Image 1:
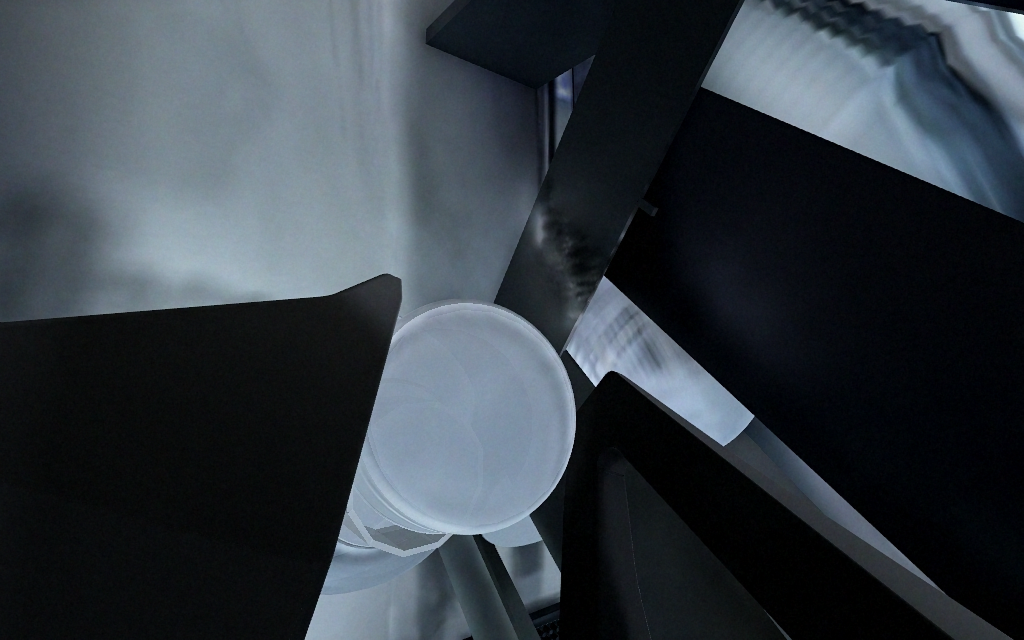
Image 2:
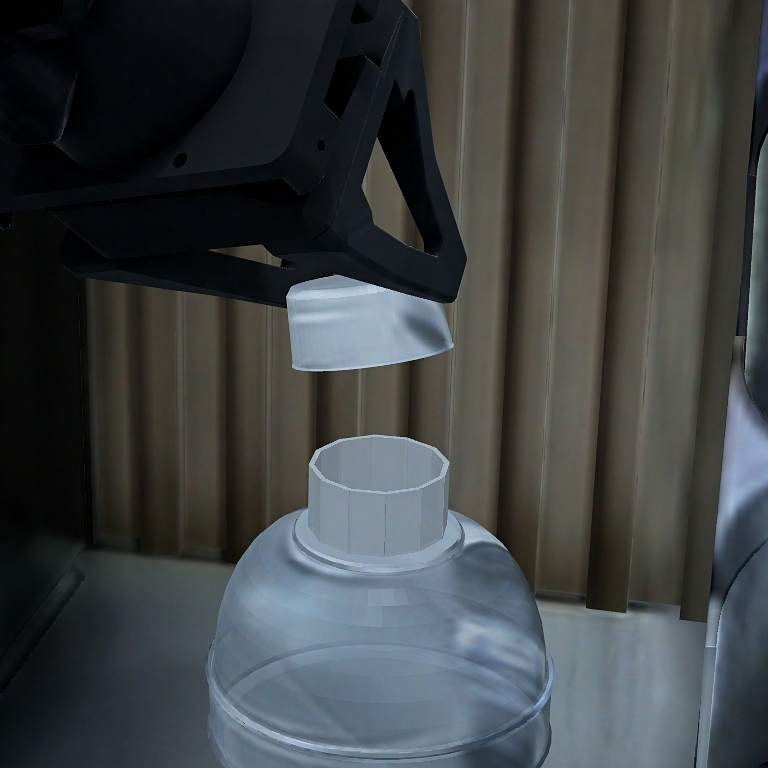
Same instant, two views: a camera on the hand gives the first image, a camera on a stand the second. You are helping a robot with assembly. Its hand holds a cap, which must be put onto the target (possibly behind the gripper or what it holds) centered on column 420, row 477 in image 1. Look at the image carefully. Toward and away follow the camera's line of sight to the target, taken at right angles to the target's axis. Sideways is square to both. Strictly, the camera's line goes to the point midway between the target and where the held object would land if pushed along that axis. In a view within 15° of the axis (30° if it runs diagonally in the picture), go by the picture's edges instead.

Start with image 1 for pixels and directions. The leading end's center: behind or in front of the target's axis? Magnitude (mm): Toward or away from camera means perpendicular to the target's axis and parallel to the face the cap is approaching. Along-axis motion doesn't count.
in front, 12 mm
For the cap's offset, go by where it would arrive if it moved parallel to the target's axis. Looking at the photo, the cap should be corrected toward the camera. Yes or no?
No
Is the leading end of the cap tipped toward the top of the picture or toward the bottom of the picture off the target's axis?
down
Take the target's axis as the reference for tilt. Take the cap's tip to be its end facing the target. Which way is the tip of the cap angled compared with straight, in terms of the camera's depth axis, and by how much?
Away from the camera, 15°
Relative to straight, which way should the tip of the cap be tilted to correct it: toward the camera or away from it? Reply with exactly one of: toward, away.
toward
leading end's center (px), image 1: (447, 420)
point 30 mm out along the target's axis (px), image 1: (489, 508)
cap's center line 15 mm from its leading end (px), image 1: (472, 413)
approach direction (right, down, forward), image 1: [-0.58, 0.03, 0.81]
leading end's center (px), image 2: (372, 355)
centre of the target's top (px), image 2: (379, 463)
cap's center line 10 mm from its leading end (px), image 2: (367, 317)
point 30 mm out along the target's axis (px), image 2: (381, 355)
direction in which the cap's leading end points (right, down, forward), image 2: [0.13, 0.98, 0.15]
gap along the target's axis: 23 mm
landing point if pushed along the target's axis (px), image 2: (371, 435)
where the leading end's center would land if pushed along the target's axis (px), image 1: (399, 408)
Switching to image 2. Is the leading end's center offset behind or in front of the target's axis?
behind
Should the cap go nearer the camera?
Yes
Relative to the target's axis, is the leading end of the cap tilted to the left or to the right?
right
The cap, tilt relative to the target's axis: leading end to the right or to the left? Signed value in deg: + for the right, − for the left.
9
